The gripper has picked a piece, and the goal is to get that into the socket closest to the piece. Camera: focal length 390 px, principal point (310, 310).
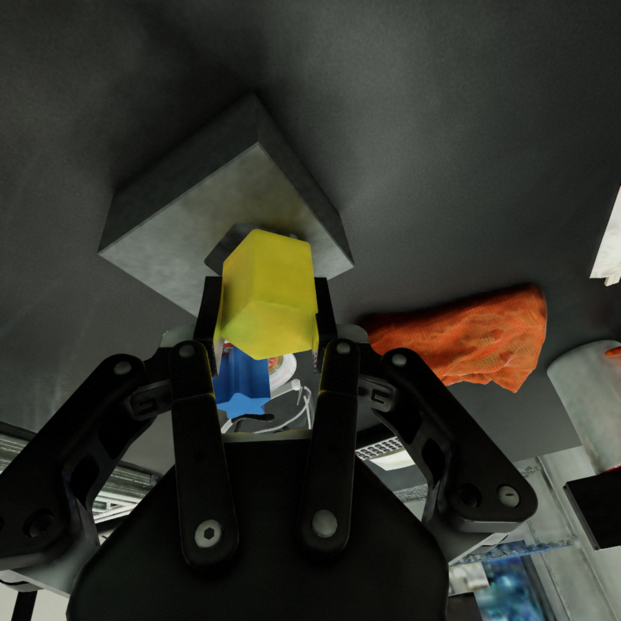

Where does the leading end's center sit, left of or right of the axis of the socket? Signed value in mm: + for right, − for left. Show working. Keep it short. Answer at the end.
Leading end at (270, 263), socket at (255, 260)
Gap along the axis ≈ 2.2 mm
Pushed straight in, it lands at (269, 259)
Its miss has a component of 14.7 px right
Scale that way ≈ 2.18 px/mm
Offset = 14.7 / 2.18 = 6.7 mm
So: 6.7
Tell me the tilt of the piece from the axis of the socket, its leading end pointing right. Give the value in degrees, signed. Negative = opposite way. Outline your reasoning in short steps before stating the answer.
Leading end at (270, 263)
30 mm back along its center line: (271, 314)
If it were straight, that would be at (275, 314)
The difference has a component of 4.5 px left
At about 2.44 px/mm, that's 4.5 / 2.44 = 1.8 mm
Its back end leans asin(1.8 / 30) = 3° that way, so its leading end points right
So: 3
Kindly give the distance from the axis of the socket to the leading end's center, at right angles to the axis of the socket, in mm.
6.8 mm
